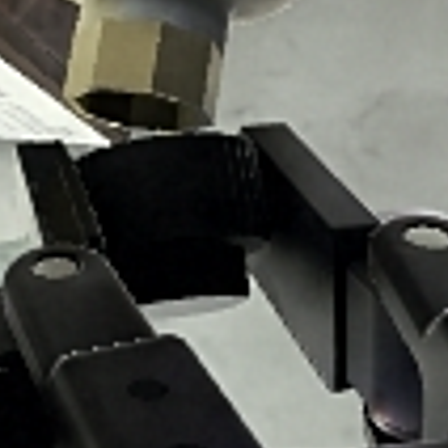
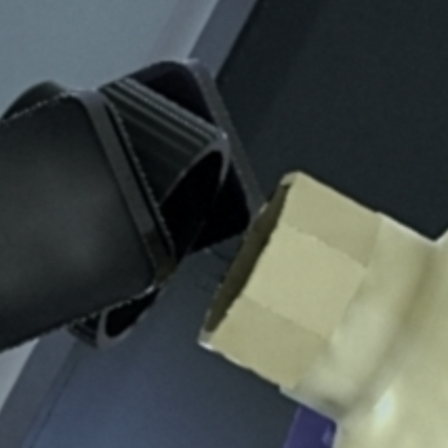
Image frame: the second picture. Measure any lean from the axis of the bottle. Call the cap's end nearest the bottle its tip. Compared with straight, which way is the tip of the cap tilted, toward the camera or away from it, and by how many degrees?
Toward the camera, 17.5°
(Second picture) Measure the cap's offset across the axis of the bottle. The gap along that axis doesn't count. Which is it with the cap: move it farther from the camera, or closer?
Move it closer to the camera, 4 mm.
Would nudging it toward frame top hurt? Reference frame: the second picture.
No
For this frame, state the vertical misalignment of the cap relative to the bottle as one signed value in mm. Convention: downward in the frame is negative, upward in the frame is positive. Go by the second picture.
-3 mm
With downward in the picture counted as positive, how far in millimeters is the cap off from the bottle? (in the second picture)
+3 mm
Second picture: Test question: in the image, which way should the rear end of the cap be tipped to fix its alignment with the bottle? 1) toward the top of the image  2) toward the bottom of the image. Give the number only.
2
